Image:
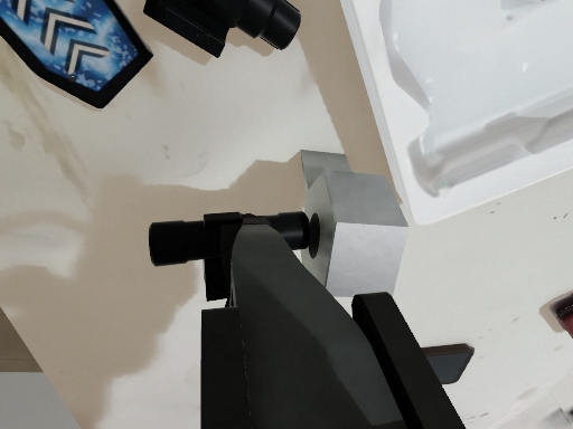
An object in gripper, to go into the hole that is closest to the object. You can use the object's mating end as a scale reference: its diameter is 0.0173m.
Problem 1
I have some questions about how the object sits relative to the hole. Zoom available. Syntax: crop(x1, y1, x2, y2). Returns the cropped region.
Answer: crop(170, 110, 380, 320)
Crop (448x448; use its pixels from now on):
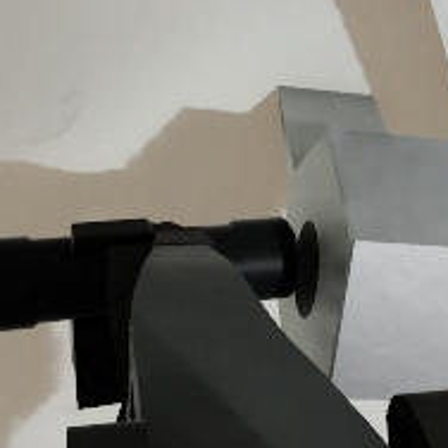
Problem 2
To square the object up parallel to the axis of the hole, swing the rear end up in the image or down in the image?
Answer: up
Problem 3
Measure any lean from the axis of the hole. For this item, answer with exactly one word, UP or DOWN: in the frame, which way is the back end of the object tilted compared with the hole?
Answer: DOWN
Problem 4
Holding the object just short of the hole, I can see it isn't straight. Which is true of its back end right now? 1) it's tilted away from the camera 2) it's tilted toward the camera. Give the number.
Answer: 2
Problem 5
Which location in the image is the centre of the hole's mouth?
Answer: [305, 269]
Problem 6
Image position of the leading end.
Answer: [286, 256]
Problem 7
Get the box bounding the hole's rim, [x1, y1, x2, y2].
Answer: [293, 220, 319, 318]
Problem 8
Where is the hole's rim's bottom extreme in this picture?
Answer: [302, 318]
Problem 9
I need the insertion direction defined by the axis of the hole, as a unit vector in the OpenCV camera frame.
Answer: [0.99, 0.07, 0.16]
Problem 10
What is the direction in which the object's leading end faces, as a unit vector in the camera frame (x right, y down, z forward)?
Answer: [0.95, -0.08, 0.30]
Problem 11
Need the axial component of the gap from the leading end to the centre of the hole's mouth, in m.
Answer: 0.004 m
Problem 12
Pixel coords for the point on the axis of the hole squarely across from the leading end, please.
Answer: [285, 268]
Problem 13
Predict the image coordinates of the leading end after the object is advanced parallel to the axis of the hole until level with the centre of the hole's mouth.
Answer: [307, 257]
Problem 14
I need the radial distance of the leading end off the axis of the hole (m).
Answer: 0.003 m
